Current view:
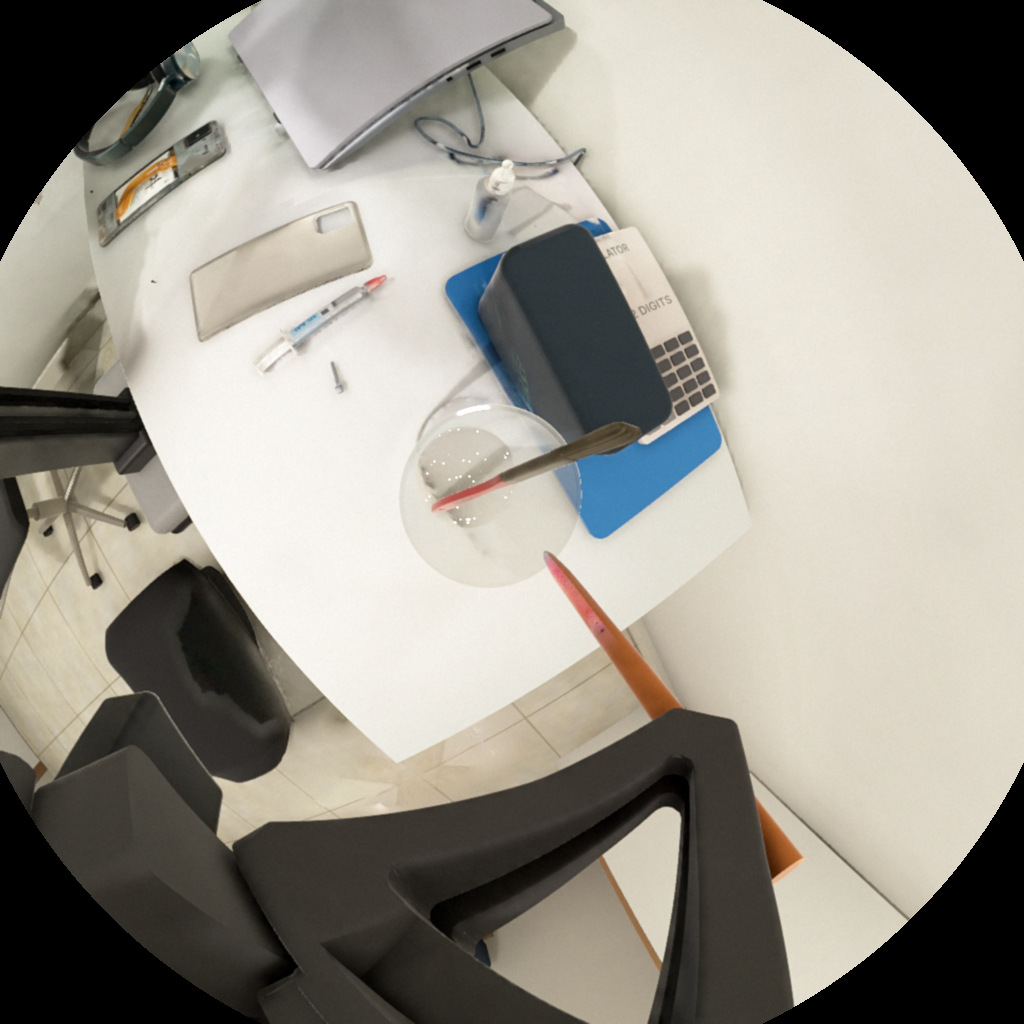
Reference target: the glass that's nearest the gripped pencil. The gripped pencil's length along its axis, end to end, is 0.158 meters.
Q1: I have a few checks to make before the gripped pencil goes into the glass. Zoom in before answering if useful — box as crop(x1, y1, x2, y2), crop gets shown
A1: crop(340, 290, 790, 740)
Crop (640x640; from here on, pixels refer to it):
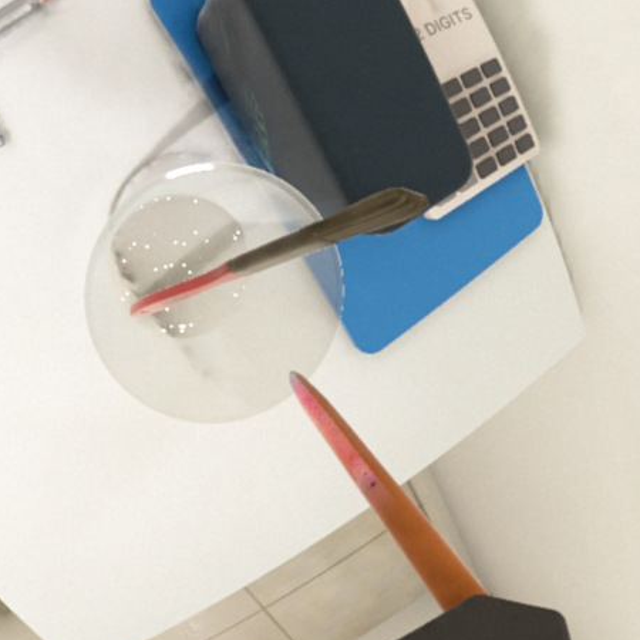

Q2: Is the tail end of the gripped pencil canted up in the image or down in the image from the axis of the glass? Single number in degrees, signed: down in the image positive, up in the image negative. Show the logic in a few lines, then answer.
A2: Leading end at [292, 373]
50 mm back along its center line: [341, 438]
If it were straight, that would be at [354, 427]
The difference has a component of 9.8 px down in the image
At about 3.74 px/mm, that's 9.8 / 3.74 = 2.6 mm
Its tail end leans asin(2.6 / 50) = 3° that way, so its leading end points up in the image
Final answer: 3

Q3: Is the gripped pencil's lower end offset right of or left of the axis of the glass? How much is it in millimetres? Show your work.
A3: Leading end at [292, 373], glass at [219, 297]
Gap along the axis ≈ 0.3 mm
Pushed straight in, it lands at [291, 373]
Its miss has a component of 72.5 px right
Scale that way ≈ 3.06 px/mm
Offset = 72.5 / 3.06 = 23.7 mm
Final answer: 23.7 mm right

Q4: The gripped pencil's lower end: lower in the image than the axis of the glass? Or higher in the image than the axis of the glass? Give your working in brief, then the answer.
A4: Leading end at [292, 373], glass at [219, 297]
Gap along the axis ≈ 0.3 mm
Pushed straight in, it lands at [291, 373]
Its miss has a component of 79.5 px down in the image
Scale that way ≈ 3.08 px/mm
Offset = 79.5 / 3.08 = 25.8 mm
Final answer: Lower
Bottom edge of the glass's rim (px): [221, 418]
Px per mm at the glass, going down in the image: 3.2
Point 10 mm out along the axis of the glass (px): [226, 302]
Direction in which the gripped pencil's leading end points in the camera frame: [-0.17, -0.23, 0.96]
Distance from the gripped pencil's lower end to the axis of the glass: 35.1 mm
